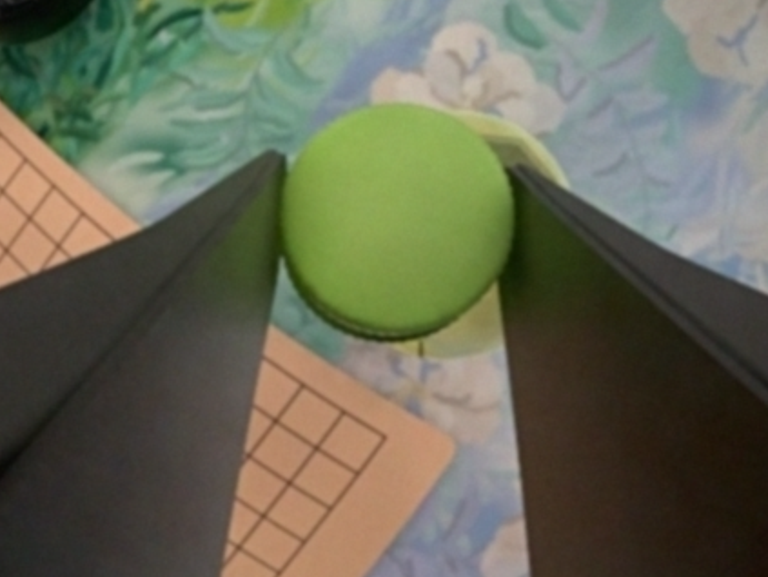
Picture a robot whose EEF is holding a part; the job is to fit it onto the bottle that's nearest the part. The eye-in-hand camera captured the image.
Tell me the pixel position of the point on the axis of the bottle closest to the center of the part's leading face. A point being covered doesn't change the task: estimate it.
(508, 183)
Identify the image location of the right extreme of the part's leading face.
(498, 232)
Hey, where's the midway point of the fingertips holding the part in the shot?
(386, 179)
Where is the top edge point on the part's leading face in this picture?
(389, 129)
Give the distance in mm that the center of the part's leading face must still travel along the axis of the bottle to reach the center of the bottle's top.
Unclear when looking along the axis: roughly 12 to 25 mm. A look from the side would settle it.
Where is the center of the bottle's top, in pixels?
(489, 201)
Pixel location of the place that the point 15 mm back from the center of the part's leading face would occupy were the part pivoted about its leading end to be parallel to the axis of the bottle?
(394, 221)
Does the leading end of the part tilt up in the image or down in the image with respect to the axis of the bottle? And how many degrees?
Down, 1°
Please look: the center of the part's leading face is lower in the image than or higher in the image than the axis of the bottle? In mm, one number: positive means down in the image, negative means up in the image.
7.5
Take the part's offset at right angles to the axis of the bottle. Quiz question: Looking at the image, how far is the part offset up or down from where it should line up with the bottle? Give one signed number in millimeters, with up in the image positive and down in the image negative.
-7.5 mm
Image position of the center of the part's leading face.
(390, 234)
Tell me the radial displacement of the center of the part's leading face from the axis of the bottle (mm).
19.8 mm
